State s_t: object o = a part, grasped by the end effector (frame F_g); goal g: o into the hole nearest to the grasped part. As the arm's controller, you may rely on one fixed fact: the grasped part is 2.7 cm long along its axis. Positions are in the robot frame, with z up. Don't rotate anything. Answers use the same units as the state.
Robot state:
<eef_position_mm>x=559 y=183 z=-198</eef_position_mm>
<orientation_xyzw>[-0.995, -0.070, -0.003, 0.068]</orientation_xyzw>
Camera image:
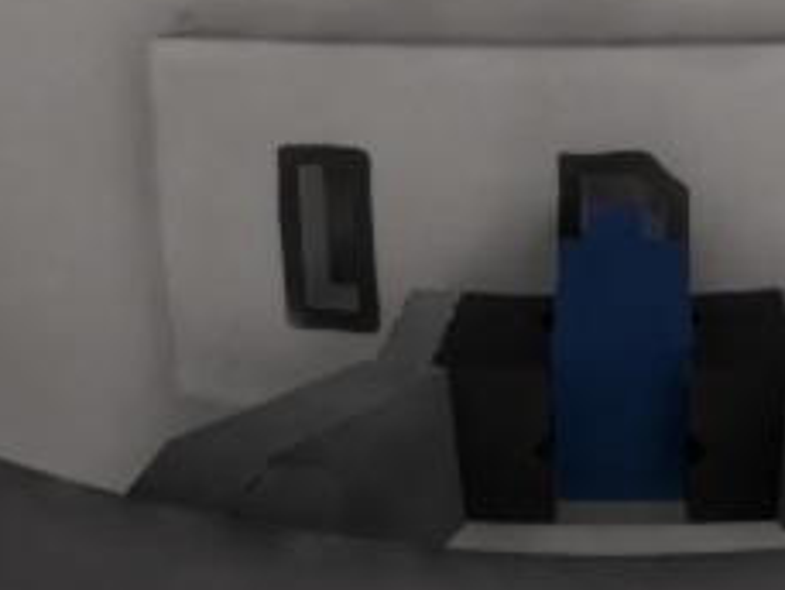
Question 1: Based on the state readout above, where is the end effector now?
x=559 y=183 z=-198

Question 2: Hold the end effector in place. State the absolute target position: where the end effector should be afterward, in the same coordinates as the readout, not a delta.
x=559 y=183 z=-198
